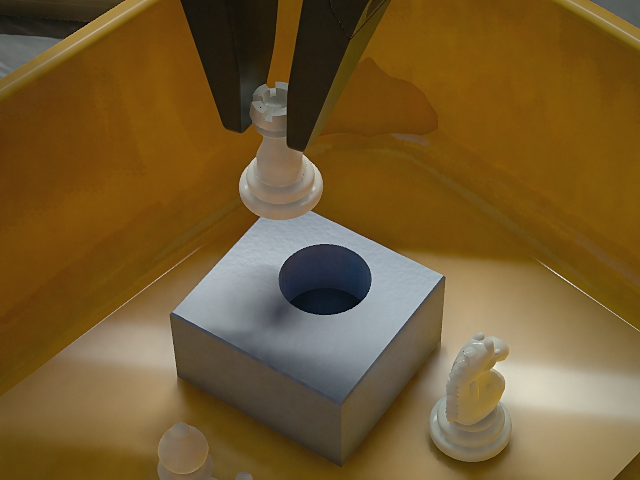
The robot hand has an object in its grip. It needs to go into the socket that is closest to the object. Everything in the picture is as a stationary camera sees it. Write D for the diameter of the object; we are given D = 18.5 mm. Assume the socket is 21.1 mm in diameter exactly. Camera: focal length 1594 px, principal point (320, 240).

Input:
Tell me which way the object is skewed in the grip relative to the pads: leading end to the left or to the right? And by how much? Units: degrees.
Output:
0 degrees
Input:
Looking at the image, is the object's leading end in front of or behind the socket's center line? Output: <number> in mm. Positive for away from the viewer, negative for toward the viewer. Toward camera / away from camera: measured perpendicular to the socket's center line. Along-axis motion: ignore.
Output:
9.7
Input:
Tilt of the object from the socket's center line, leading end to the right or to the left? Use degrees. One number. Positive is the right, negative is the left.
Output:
0
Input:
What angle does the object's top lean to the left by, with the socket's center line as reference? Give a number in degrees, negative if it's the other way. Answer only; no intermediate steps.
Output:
0
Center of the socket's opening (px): (325, 278)
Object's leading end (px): (281, 191)
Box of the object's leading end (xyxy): [239, 161, 322, 222]
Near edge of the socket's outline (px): (326, 315)
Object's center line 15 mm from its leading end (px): (278, 143)
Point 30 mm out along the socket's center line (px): (323, 187)
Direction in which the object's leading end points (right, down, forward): [0.02, 0.66, 0.75]
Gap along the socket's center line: 18.8 mm
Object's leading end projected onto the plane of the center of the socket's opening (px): (283, 247)
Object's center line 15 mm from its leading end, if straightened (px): (279, 143)
